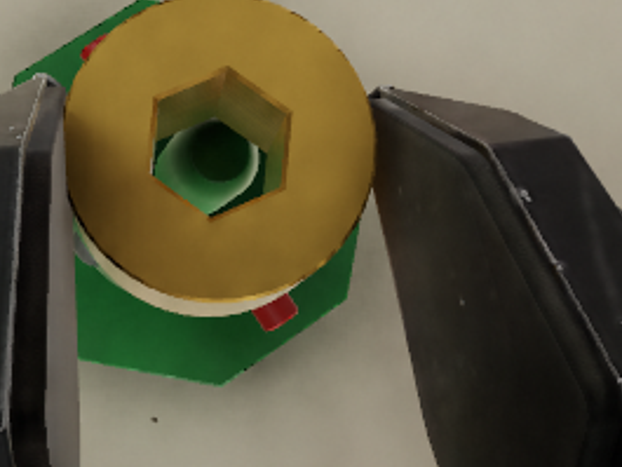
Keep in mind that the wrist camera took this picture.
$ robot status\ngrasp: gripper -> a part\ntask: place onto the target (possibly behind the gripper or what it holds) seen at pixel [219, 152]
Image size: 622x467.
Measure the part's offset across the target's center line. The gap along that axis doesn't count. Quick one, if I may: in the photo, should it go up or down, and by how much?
Up, 3.1 mm

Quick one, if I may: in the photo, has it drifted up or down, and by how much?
Down, 3.1 mm

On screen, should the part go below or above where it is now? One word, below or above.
above

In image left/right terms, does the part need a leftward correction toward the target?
No

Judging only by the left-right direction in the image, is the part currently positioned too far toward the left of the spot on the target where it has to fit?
Yes

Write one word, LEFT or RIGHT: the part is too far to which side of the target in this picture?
LEFT

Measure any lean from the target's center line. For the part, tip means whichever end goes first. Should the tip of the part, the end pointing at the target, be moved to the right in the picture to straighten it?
No

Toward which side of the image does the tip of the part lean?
Right

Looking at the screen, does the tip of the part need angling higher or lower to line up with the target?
Higher

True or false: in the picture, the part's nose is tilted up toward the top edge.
False
